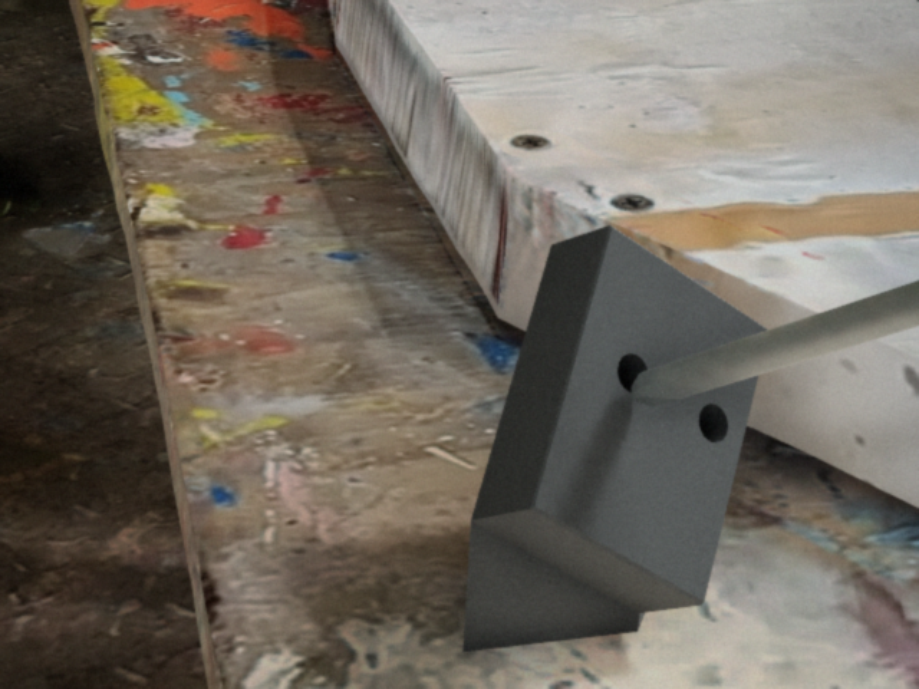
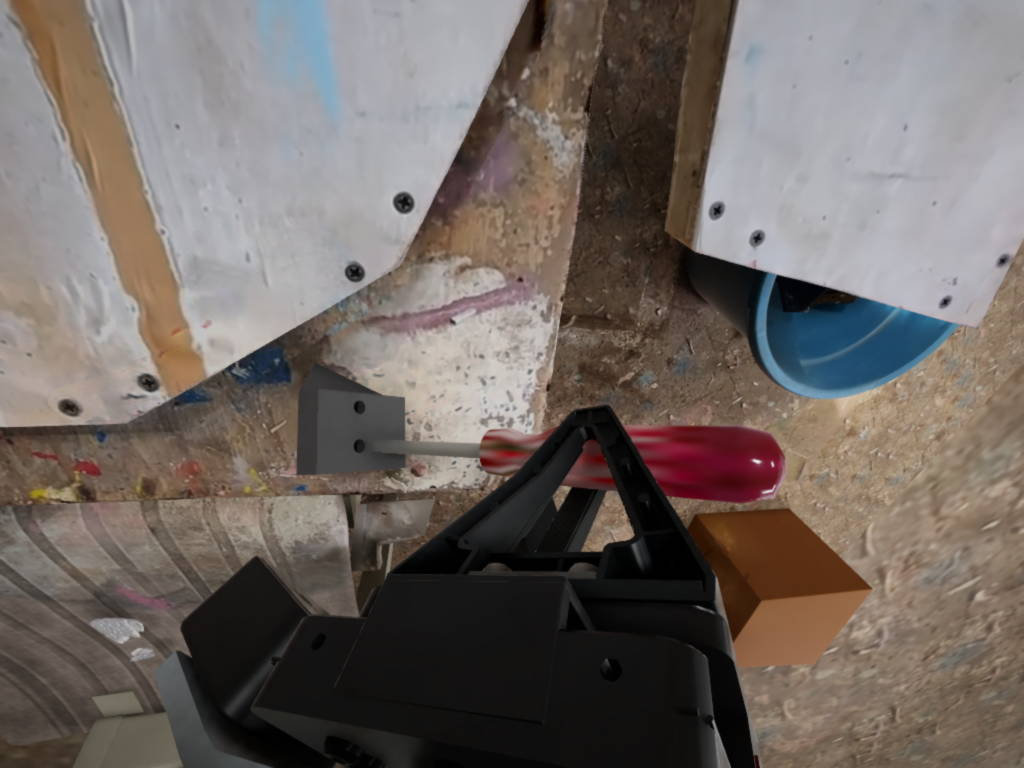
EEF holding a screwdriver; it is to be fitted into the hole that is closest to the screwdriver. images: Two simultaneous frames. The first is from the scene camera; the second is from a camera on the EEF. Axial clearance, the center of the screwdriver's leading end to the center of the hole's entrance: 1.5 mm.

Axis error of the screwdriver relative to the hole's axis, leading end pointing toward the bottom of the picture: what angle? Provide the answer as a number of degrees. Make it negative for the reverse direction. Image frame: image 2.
-4.5

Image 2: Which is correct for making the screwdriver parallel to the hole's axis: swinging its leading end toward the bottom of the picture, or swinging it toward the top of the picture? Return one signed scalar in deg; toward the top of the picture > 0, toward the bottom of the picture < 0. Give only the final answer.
-4.5

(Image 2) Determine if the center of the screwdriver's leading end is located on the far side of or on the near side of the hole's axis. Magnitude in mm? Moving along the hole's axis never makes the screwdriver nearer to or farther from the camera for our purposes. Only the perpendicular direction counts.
far side, 3.9 mm

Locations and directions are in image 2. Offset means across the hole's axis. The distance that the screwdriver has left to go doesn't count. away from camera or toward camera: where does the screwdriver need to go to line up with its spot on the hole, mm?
toward camera, 3.9 mm

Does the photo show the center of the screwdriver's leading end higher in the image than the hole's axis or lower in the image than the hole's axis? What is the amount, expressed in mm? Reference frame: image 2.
higher, 0.1 mm
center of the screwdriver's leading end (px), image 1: (634, 393)
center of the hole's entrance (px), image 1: (633, 373)
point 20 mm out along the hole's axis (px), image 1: (718, 351)
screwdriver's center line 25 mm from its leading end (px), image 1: (733, 362)
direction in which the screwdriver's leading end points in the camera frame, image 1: [-0.54, 0.21, 0.82]
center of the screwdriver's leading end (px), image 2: (368, 445)
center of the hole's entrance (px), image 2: (359, 446)
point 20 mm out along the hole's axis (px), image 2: (388, 444)
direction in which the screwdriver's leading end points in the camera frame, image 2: [-0.84, 0.04, 0.55]
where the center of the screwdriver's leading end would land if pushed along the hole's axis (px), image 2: (366, 445)
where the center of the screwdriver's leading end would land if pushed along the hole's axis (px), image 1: (628, 395)
